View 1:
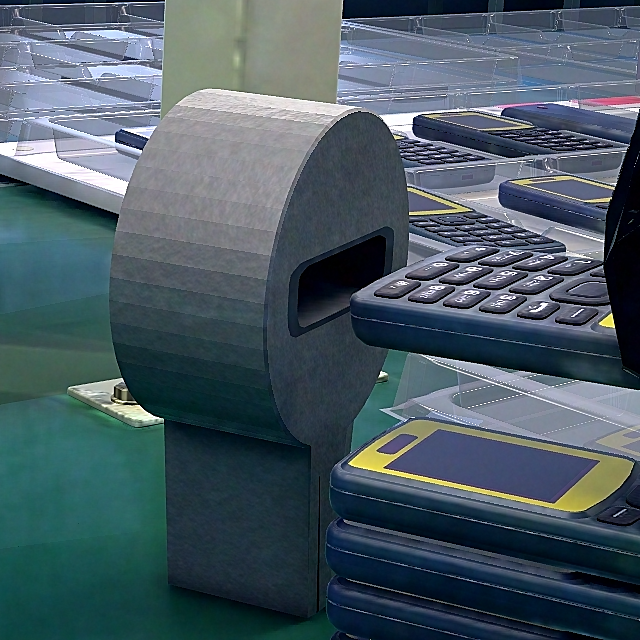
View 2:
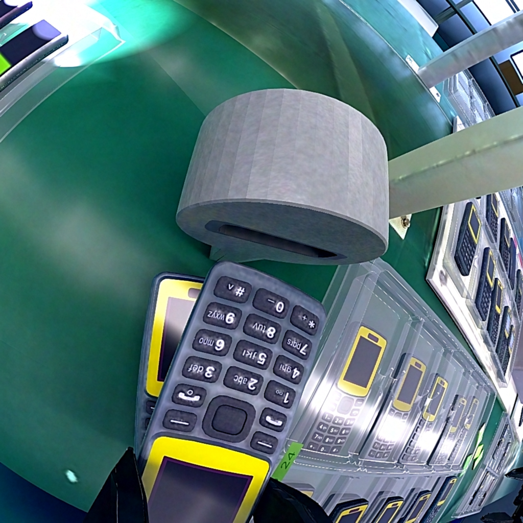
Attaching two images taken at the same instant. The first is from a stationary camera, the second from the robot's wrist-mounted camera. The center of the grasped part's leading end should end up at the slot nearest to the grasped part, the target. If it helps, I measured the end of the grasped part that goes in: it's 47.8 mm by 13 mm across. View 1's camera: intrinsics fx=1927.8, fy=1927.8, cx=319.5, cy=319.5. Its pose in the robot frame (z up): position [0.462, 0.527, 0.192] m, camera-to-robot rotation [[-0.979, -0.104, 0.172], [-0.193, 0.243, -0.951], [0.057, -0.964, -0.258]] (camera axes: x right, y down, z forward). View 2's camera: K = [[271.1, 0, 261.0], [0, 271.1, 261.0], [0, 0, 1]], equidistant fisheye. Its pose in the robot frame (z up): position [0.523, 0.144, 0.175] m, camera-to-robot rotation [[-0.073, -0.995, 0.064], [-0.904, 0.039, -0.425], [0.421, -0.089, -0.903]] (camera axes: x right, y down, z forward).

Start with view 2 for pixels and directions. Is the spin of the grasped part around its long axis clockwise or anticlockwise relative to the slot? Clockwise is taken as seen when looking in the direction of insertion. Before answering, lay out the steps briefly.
Across its leading end, its midline runs from [231, 259] to [314, 297]
Matched to the slot, that would run from [233, 258] to [311, 298]
So it's rolled about 7° anticlockwise
So: anticlockwise

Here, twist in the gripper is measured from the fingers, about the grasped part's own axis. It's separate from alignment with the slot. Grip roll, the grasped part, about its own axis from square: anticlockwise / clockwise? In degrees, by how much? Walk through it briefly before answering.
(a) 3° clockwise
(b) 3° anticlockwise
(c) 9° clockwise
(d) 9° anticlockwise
Across its leading end, its midline runs from [231, 259] to [314, 297]
Square in the fingers, that would run from [234, 258] to [310, 298]
So it's rolled about 9° anticlockwise
So: d

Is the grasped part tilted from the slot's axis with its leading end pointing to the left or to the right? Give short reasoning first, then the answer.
Leading end at [274, 279]
50 mm back along its center line: [228, 407]
If it were straight, that would be at [255, 407]
The difference has a component of 25.1 px to the left
At about 2.73 px/mm, that's 25.1 / 2.73 = 9.2 mm
Its rear end leans asin(9.2 / 50) = 11° that way, so its leading end points to the right
So: right

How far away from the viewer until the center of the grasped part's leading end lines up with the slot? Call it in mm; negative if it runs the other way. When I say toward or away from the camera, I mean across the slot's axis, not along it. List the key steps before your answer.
View 2: leading end at [274, 279], slot at [280, 243]
View 1: leading end at [399, 289], slot at [343, 279]
Let g be the gap along the axis, d the offset away from view 2's camera, and s the offset to the right in view 2
s ≈ -0.1 mm
In view 2 it looks 13.8 mm out along the axis: 0.97 g + 0.24 d = 13.8
In view 1 it looks 0.0 mm across the axis (down is positive): 0.74 d - 0.67 s = 0.0
Solving: g = 14.2 mm, d = -0.1 mm
So: 0.1

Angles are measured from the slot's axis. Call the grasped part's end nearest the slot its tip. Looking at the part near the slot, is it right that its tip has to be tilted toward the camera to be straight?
Yes
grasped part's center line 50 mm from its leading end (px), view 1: [582, 315]
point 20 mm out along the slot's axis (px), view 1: [421, 292]
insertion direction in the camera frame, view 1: [-0.90, -0.16, 0.40]
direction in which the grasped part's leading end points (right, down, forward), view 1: [-0.77, -0.12, 0.63]
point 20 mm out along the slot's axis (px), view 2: [273, 294]
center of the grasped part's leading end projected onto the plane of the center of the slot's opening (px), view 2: [280, 243]
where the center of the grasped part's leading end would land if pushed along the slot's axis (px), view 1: [343, 279]

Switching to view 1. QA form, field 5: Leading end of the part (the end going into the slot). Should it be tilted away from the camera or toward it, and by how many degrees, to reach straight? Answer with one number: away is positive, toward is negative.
-15°
